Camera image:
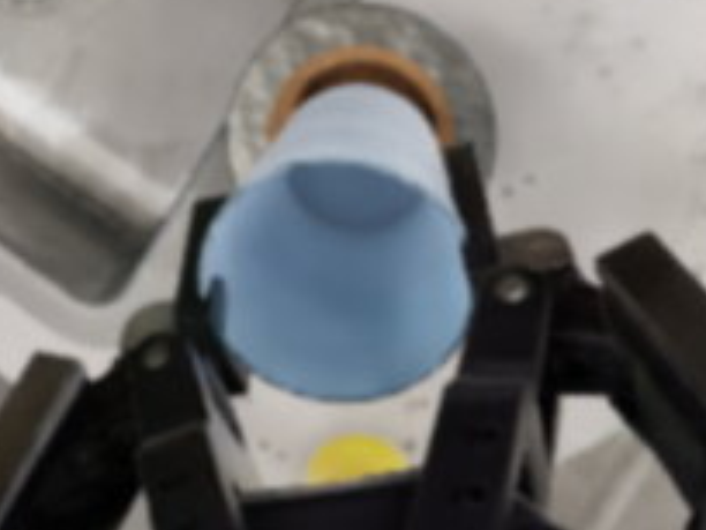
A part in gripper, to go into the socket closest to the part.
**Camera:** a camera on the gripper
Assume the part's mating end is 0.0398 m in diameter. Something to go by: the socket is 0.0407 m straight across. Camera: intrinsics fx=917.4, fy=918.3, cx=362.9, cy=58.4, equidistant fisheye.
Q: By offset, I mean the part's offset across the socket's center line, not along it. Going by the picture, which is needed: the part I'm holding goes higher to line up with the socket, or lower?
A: higher

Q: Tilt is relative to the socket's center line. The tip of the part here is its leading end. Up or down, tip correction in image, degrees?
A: Down 14°

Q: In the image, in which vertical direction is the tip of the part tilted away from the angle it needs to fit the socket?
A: Up

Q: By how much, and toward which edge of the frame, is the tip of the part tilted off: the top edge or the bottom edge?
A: 14° toward the top edge
